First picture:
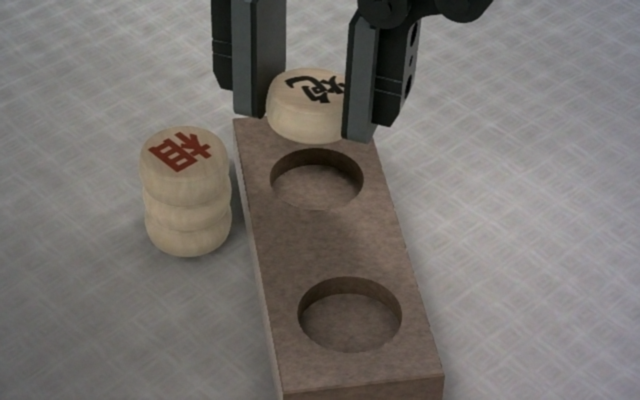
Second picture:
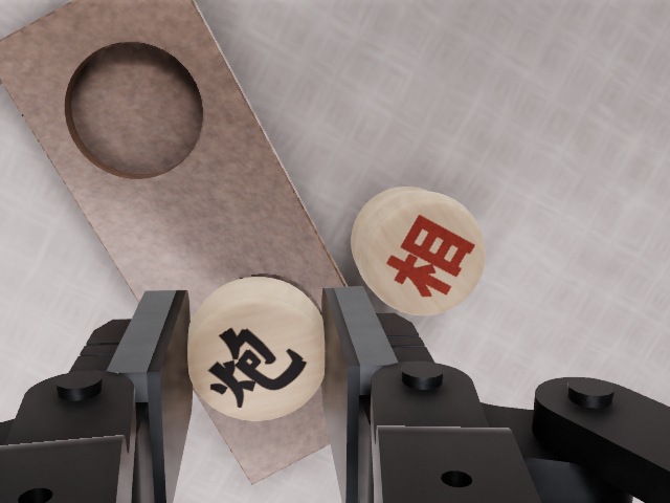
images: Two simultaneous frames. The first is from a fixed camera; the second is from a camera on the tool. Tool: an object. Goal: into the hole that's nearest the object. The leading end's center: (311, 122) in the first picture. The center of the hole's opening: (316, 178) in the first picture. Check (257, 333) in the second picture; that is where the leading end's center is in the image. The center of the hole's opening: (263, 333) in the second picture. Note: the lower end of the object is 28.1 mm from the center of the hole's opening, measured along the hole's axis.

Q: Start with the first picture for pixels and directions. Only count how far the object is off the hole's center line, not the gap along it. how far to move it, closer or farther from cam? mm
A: farther, 10.1 mm
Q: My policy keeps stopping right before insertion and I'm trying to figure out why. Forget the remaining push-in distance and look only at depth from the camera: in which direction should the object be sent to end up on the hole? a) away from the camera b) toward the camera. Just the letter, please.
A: a
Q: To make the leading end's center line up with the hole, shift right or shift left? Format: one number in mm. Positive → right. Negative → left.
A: +1.8
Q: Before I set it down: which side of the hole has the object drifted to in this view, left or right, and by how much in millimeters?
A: Left, 1.8 millimeters
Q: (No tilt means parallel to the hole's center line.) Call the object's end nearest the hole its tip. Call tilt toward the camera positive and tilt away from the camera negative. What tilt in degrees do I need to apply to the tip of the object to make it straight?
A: -7°
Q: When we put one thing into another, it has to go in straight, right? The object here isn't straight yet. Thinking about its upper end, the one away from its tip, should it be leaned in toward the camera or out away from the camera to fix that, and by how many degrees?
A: In toward the camera, 7 degrees.
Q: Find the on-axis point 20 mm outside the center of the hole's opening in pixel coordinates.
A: (317, 123)
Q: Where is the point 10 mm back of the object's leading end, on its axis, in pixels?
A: (313, 90)
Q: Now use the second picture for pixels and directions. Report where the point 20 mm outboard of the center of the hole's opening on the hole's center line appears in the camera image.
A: (265, 369)
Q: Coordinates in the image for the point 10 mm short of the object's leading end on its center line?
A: (257, 362)
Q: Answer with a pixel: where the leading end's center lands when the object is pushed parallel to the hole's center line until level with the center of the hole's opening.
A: (255, 288)
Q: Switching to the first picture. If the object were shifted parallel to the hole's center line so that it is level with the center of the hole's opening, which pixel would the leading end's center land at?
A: (309, 201)
